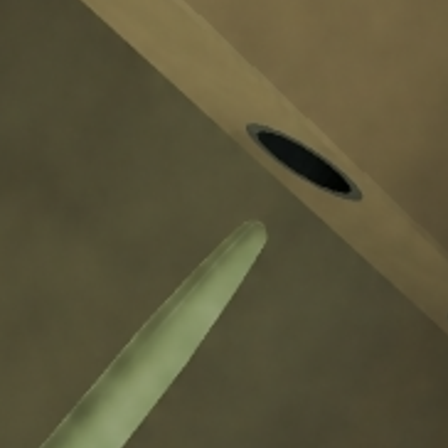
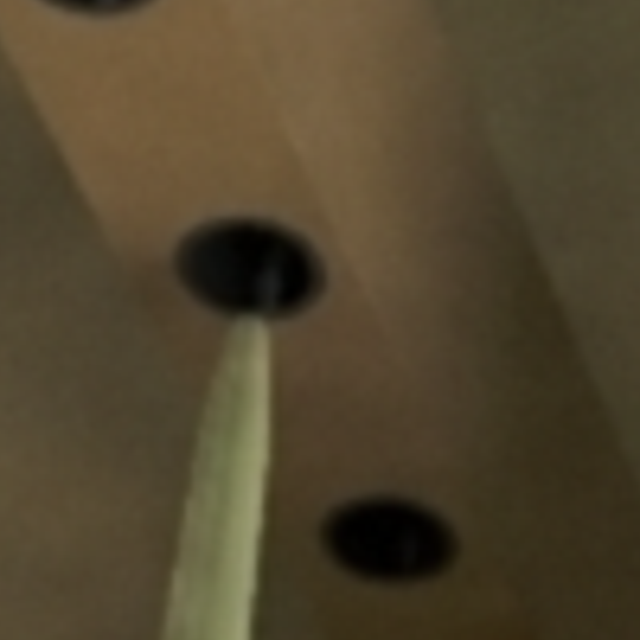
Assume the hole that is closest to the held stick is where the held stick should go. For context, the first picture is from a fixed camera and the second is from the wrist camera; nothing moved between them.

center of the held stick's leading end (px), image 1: (259, 226)
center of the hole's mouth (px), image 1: (303, 162)
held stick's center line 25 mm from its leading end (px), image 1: (100, 422)
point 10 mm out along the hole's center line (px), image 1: (248, 249)
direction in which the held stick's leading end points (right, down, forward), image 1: [0.55, -0.66, 0.51]
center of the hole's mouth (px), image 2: (250, 270)
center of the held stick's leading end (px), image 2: (249, 324)
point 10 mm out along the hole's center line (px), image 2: (233, 361)
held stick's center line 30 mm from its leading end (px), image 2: (218, 546)
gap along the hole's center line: 8.0 mm
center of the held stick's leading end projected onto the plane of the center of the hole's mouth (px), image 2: (262, 251)
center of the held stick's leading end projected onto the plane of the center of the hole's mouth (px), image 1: (304, 155)
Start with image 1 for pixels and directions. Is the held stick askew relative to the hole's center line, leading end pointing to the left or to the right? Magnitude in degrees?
right, 6 deg
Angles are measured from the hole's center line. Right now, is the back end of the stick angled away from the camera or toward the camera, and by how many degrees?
Toward the camera, 17 degrees
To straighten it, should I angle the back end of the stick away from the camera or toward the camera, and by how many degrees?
Away from the camera, 17 degrees
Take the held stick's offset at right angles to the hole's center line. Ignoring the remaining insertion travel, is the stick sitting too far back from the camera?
No.
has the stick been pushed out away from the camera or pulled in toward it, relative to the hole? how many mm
pulled in toward the camera, 2.6 mm
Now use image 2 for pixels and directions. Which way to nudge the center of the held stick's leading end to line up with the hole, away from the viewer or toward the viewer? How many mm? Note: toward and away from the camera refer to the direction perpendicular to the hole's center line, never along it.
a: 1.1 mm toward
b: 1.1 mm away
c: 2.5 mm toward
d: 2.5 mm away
d
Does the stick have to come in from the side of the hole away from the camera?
No
